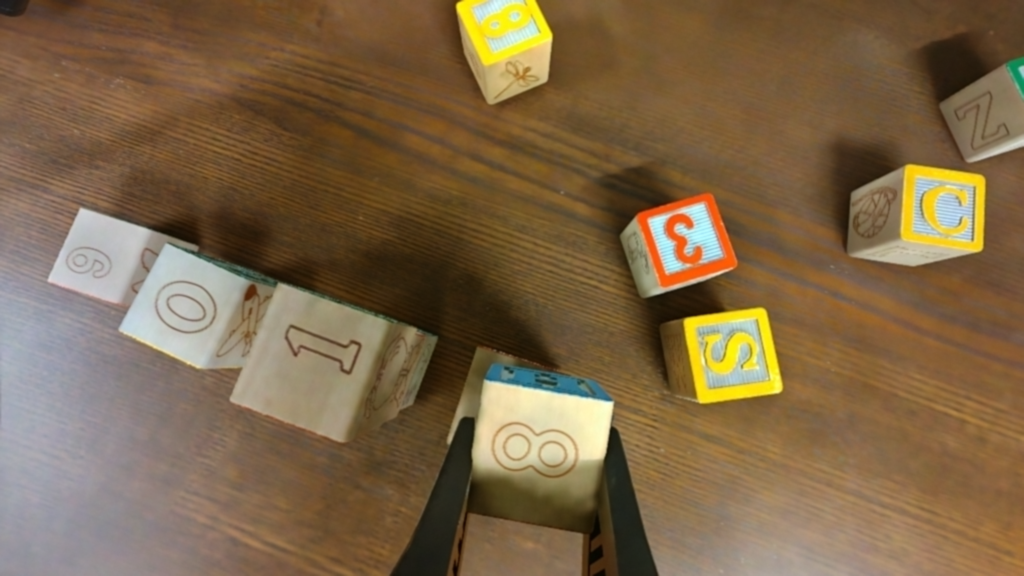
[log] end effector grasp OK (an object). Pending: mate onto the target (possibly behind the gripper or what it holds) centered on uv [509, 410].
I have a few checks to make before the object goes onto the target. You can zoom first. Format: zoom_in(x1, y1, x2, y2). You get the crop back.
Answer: zoom_in(410, 260, 720, 570)
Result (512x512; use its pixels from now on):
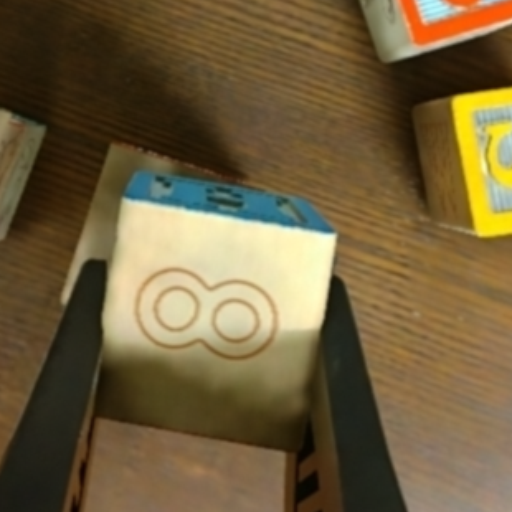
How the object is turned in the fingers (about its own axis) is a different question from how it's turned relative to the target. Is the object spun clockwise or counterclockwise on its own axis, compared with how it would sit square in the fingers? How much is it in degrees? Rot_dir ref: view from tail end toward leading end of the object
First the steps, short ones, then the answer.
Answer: Across its leading end, its midline runs from (122, 255) to (292, 285)
Square in the fingers, that would run from (121, 263) to (293, 277)
So it's rolled about 5° clockwise
=> Clockwise, 5 degrees
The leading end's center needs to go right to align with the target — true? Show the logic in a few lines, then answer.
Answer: Leading end at (207, 270), target at (164, 247)
Gap along the axis ≈ 3.0 mm
Pushed straight on, it lands at (206, 268)
Its miss has a component of 42.6 px right
Scale that way ≈ 5.69 px/mm
Offset = 42.6 / 5.69 = 7.5 mm
=> No
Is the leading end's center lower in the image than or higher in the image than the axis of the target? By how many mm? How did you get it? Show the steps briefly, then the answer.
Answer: Leading end at (207, 270), target at (164, 247)
Gap along the axis ≈ 3.0 mm
Pushed straight on, it lands at (206, 268)
Its miss has a component of 20.3 px down in the image
Scale that way ≈ 5.85 px/mm
Offset = 20.3 / 5.85 = 3.5 mm
=> Lower, 3.5 mm
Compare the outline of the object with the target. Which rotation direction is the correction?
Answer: Clockwise
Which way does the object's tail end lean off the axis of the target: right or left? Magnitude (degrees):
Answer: Left, 1 degree
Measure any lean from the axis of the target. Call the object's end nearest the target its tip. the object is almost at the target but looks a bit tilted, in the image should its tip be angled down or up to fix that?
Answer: its tip should be angled down.
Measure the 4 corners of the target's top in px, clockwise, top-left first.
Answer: (112, 140), (268, 190), (218, 360), (58, 306)
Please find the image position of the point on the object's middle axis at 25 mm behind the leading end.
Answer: (211, 314)
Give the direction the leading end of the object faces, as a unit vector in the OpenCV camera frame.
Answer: [0.03, 0.04, 1.00]
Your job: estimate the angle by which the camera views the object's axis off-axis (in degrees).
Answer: 14 degrees
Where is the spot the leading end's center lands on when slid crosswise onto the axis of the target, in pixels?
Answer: (163, 249)
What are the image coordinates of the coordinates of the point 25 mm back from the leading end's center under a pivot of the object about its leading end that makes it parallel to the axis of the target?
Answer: (213, 295)
